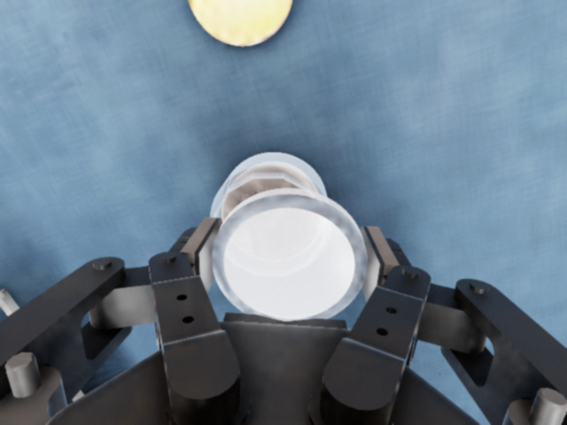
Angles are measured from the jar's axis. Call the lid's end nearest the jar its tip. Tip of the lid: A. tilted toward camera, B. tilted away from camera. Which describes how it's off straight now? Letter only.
A

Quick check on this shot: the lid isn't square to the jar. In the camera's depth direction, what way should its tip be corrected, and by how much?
Away from the camera, 2°

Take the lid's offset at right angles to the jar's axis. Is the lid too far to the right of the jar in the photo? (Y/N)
Y

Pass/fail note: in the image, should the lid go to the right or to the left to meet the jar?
To the left
